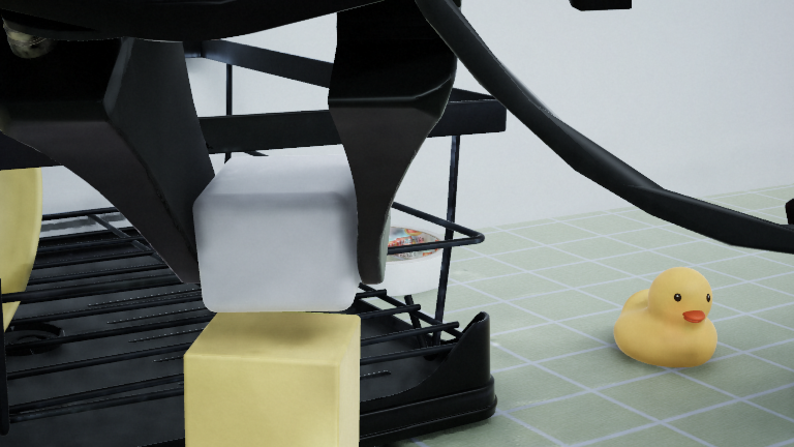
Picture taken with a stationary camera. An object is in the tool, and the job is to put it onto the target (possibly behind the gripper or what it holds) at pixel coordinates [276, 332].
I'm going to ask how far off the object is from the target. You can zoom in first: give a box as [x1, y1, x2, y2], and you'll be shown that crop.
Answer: [110, 87, 470, 447]
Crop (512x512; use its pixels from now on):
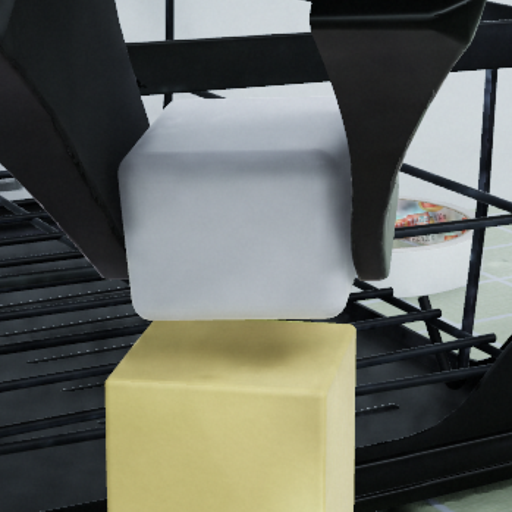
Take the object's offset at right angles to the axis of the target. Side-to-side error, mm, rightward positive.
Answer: 3 mm
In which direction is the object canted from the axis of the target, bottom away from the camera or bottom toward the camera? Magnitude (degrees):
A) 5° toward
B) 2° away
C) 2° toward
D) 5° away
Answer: D
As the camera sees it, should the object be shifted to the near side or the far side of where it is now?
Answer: the near side
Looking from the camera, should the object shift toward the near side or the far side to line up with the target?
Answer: Near side
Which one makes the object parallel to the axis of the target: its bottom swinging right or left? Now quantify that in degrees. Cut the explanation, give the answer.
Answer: Left, 5°
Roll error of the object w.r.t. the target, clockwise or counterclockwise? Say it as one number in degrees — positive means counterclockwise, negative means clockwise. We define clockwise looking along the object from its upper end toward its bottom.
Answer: 0
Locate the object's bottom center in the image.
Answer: [257, 283]
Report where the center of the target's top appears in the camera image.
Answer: [236, 348]
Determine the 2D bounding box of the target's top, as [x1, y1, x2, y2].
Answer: [102, 310, 357, 391]
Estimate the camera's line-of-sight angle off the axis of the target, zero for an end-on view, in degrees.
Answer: 71°
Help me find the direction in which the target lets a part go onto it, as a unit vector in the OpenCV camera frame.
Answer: [-0.02, 0.97, 0.24]
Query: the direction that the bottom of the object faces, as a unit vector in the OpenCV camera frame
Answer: [0.05, 0.94, 0.32]
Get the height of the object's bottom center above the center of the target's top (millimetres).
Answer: 9 mm
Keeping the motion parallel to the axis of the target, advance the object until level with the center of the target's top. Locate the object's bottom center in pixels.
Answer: [257, 338]
